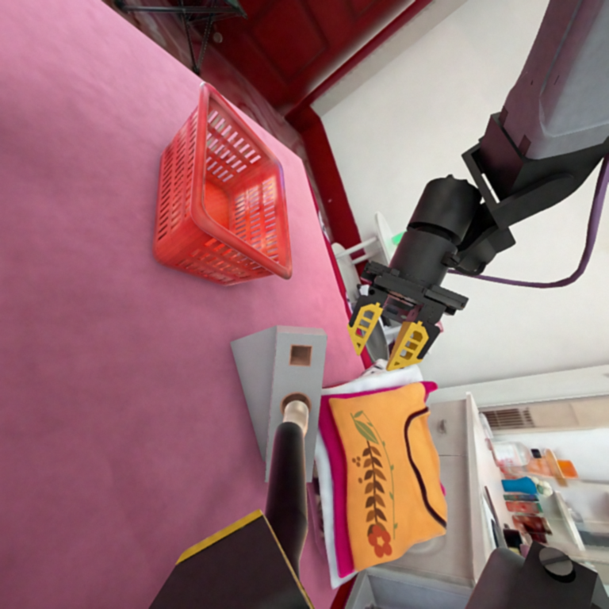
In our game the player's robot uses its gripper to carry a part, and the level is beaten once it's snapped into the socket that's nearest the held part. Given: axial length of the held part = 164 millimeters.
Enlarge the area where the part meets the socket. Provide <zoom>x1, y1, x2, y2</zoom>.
<zoom>240, 370, 360, 490</zoom>
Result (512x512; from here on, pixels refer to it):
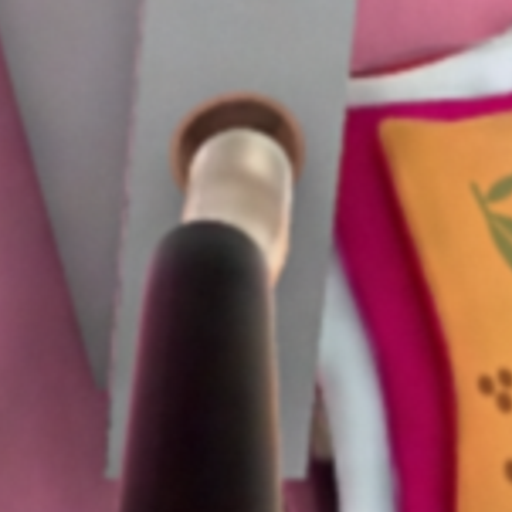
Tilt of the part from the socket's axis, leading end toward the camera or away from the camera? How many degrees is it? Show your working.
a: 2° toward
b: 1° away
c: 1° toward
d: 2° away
If it were straight, the part would be seen about 30° from end-on
It's seen about 28° from end-on
Its tail end leans 30 - 28 = 2° toward the camera, so its leading end points away from the camera
Final answer: d
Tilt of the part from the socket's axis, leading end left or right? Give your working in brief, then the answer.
Leading end at [240, 173]
50 mm back along its center line: [238, 305]
If it were straight, that would be at [259, 314]
The difference has a component of 20.2 px left
At about 5.32 px/mm, that's 20.2 / 5.32 = 3.8 mm
Its tail end leans asin(3.8 / 50) = 4° that way, so its leading end points right
Final answer: right
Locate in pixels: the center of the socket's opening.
[237, 153]
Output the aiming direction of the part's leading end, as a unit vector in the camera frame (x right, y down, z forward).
[-0.02, -0.10, 1.00]
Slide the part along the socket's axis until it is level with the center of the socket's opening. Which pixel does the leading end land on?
[237, 155]
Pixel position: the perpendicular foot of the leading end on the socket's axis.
[240, 172]
